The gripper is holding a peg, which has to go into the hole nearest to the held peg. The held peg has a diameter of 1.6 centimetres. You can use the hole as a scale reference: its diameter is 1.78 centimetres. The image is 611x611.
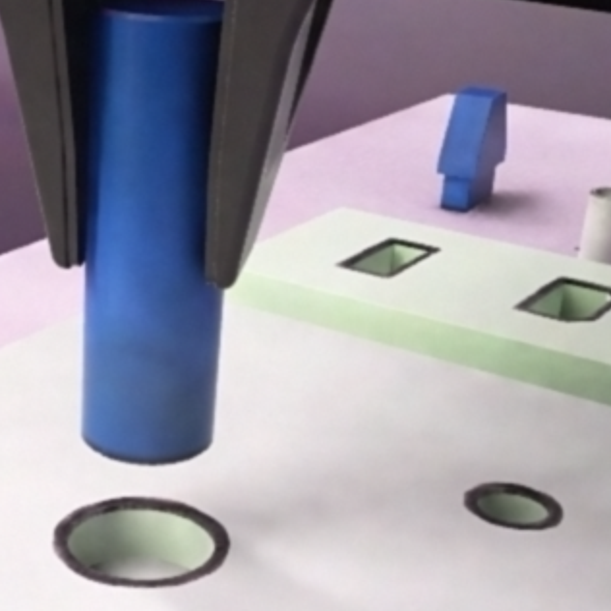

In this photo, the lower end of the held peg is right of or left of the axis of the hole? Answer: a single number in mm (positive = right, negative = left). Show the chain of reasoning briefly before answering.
Bottom at (146, 437), hole at (140, 540)
Gap along the axis ≈ 12.7 mm
Pushed straight in, it lands at (143, 528)
Its miss has a component of 2.6 px right
Scale that way ≈ 8.08 px/mm
Offset = 2.6 / 8.08 = 0.3 mm
So: 0.3

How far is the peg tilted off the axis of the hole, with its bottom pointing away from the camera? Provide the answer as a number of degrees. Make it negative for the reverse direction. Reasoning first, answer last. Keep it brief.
If it were straight, the peg would be seen about 64° from end-on
It's seen about 64° from end-on
Its tail end leans 64 - 64 = 0°
So: 0

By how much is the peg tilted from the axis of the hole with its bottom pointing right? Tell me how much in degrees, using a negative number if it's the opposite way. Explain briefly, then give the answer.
Bottom at (146, 437)
30 mm back along its center line: (158, 193)
If it were straight, that would be at (154, 193)
The difference has a component of 4.2 px right
At about 9.07 px/mm, that's 4.2 / 9.07 = 0.5 mm
Its tail end leans asin(0.5 / 30) = 1° that way, so its bottom points left
So: -1

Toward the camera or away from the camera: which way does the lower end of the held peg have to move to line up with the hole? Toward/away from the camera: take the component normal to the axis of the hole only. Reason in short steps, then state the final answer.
Bottom at (146, 437), hole at (140, 540)
Gap along the axis ≈ 12.7 mm
Pushed straight in, it lands at (143, 528)
Its miss has a component of 11.9 px away from the camera
Scale that way ≈ 4.07 px/mm
Offset = 11.9 / 4.07 = 2.9 mm
So: toward
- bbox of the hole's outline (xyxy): [67, 504, 214, 579]
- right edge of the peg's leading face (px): (213, 440)
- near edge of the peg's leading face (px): (145, 467)
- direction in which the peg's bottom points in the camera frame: [-0.03, 0.89, 0.45]
